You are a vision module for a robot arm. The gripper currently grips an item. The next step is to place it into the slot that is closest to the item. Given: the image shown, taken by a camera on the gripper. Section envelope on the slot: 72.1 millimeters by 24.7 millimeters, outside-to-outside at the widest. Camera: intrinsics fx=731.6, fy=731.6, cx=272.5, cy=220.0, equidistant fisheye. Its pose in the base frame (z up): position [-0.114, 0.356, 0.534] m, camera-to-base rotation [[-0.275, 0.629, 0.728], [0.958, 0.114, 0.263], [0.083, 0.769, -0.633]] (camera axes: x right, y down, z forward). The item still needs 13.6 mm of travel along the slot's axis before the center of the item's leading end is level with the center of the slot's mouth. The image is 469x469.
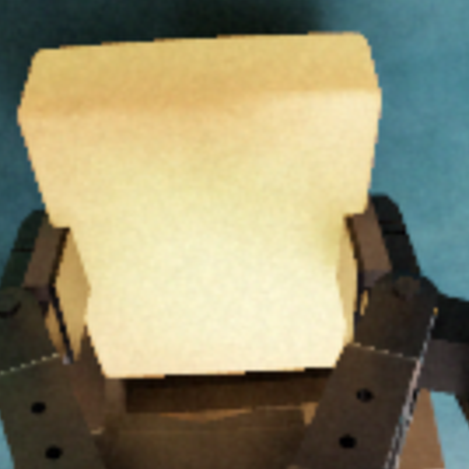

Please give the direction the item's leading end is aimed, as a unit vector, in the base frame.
[0.96, 0.28, 0.01]
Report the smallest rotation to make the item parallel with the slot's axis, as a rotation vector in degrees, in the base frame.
[0, 0, 0]
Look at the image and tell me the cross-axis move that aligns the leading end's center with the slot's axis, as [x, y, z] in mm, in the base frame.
[0.1, -0.2, 2.4]
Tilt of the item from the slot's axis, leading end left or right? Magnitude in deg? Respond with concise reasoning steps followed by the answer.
Leading end at (221, 344)
50 mm back along its center line: (206, 236)
If it were straight, that would be at (207, 237)
The difference has a component of 0.9 px left
At about 4.29 px/mm, that's 0.9 / 4.29 = 0.2 mm
Its tail end leans asin(0.2 / 50) = 0° that way
Answer: 0°
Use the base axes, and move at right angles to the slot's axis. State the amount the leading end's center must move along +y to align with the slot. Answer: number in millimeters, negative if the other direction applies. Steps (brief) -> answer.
Move right ≈ -0.4 mm, along [-0.28, 0.96, -0.07]
Move farther from the camera ≈ -2.4 mm, along [0.02, -0.07, -1.00]
y: -0.4 × 0.96 + -2.4 × -0.07 = -0.2 mm
Answer: -0.2
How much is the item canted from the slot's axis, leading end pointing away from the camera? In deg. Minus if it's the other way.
0
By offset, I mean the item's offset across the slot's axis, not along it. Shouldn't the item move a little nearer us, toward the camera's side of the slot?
Yes
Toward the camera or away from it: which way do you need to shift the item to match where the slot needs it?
Toward
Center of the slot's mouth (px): (223, 373)
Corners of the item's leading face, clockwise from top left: (109, 319), (333, 308), (340, 367), (105, 379)
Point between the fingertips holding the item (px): (209, 218)
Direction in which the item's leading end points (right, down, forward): [0.01, 0.64, 0.77]
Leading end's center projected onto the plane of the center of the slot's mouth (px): (224, 366)
